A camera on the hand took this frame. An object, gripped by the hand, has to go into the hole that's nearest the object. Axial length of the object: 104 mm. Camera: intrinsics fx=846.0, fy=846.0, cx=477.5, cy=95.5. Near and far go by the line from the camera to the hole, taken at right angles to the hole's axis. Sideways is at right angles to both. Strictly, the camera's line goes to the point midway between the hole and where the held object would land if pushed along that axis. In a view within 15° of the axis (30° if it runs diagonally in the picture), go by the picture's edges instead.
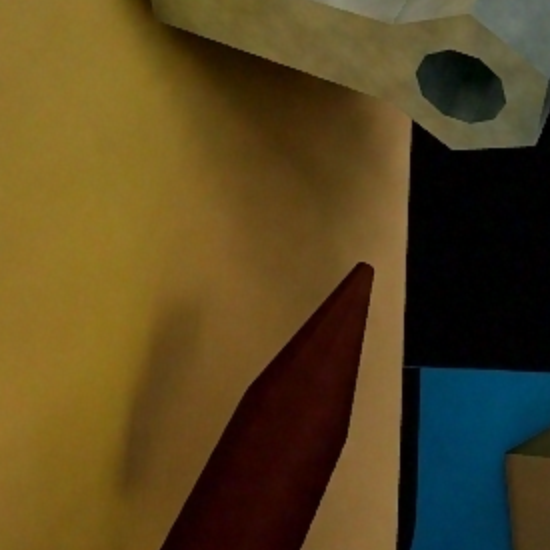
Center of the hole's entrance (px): (460, 87)
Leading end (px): (365, 268)
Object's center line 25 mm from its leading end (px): (249, 510)
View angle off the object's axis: 56 deg
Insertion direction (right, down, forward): [0.33, -0.66, 0.67]
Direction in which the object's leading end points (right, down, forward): [0.27, -0.62, 0.74]
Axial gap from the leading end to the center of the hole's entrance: 29.5 mm
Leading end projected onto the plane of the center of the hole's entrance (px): (465, 80)

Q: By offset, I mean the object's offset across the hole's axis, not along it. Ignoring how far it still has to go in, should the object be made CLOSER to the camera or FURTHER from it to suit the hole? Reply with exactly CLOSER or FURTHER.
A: FURTHER

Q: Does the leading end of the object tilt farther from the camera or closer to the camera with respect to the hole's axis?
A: Farther

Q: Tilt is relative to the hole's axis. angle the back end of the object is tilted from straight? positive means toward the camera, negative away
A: +5°
